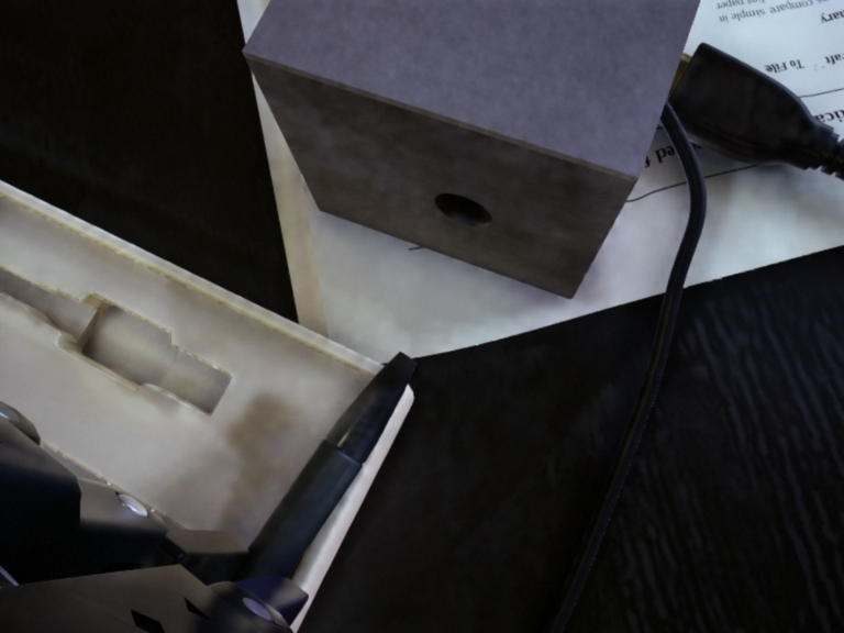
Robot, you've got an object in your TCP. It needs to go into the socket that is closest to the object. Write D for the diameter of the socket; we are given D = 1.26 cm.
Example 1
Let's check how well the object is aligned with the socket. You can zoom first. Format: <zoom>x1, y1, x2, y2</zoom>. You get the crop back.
<zoom>150, 100, 670, 620</zoom>
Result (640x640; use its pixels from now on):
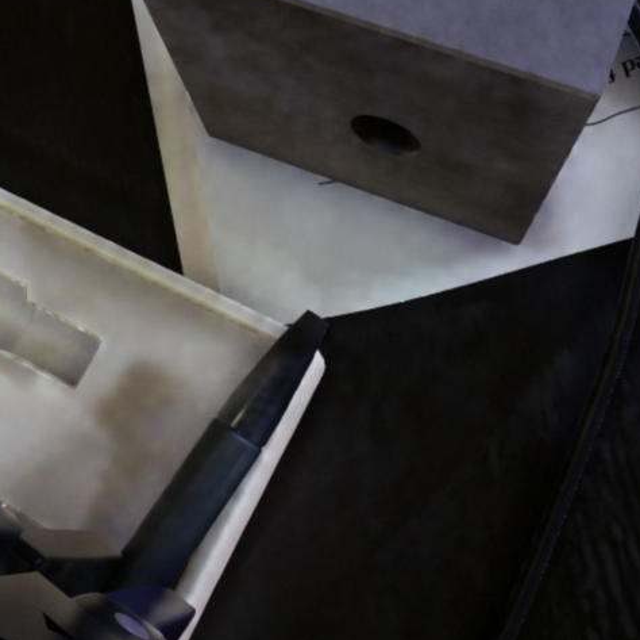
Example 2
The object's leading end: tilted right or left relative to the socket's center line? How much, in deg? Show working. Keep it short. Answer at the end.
Leading end at (318, 316)
30 mm back along its center line: (207, 479)
If it were straight, that would be at (241, 500)
The difference has a component of 40.0 px left
At about 6.65 px/mm, that's 40.0 / 6.65 = 6.0 mm
Its back end leans asin(6.0 / 30) = 12° that way, so its leading end points right
Answer: Right, 12 degrees
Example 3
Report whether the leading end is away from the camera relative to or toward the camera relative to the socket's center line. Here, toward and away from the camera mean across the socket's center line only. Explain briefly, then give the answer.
Leading end at (318, 316), socket at (385, 136)
Gap along the axis ≈ 32.0 mm
Pushed straight in, it lands at (390, 142)
Its miss has a component of 3.2 px away from the camera
Scale that way ≈ 2.46 px/mm
Offset = 3.2 / 2.46 = 1.3 mm
Answer: Away
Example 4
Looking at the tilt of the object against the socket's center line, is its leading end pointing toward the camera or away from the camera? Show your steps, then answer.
If it were straight, the object would be seen about 80° from end-on
It's seen about 86° from end-on
Its back end leans 86 - 80 = 6° away from the camera, so its leading end points toward the camera
Answer: Toward
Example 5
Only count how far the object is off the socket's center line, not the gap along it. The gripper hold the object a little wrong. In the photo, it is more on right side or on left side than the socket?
Right side
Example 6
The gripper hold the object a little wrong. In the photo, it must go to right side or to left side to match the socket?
Left side
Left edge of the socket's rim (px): (350, 121)
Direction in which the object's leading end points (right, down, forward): [0.56, -0.82, 0.13]
